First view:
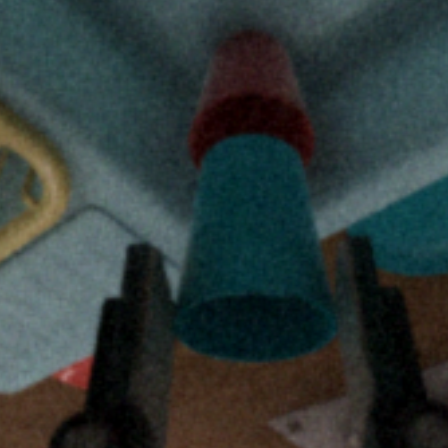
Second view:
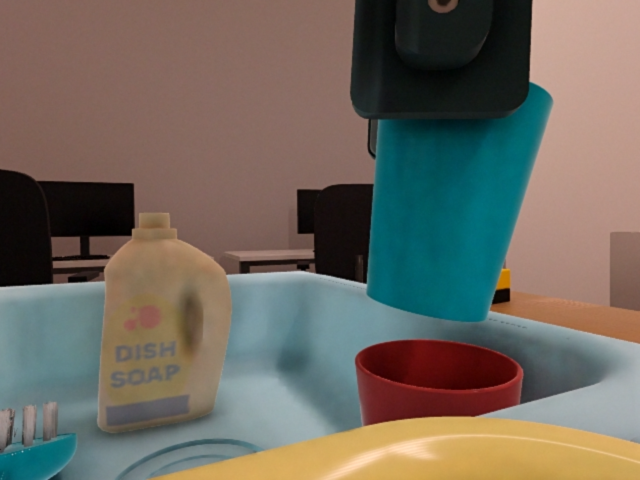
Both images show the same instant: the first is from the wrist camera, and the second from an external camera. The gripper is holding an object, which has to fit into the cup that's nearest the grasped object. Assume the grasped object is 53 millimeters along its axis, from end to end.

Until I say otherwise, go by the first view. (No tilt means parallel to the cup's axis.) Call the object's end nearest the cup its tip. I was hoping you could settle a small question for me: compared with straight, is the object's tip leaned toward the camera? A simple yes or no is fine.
Yes
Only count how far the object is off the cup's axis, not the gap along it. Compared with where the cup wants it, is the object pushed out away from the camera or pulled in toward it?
Pulled in
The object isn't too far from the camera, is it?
No, it isn't.
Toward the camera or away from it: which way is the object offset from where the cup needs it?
Toward
